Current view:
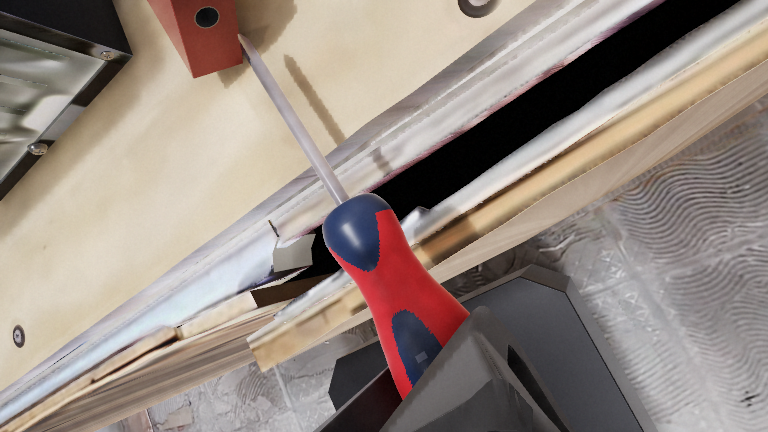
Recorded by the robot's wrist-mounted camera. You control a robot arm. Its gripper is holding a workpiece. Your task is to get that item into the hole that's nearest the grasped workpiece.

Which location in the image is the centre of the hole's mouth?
(207, 17)

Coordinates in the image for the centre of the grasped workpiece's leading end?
(238, 34)

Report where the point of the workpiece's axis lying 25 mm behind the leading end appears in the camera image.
(272, 89)

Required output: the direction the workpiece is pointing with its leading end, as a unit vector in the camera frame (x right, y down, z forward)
[-0.53, -0.81, 0.25]

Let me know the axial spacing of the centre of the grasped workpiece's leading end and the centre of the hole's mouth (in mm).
8.9

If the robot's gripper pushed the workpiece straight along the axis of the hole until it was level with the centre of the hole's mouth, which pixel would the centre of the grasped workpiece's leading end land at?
(227, 16)

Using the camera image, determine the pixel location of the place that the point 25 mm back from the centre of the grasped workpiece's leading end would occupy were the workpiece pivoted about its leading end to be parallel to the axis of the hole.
(273, 88)

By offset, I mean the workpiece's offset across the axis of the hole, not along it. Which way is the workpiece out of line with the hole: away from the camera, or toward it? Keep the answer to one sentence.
It is out of line away from the camera.

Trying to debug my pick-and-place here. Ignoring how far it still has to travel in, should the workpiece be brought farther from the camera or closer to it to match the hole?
Closer

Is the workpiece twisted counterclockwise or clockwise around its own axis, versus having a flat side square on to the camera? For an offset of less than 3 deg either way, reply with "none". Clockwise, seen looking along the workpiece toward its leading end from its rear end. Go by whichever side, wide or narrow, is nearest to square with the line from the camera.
clockwise

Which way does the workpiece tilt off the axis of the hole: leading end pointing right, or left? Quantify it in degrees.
1 deg right

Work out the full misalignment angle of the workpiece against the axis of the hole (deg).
1
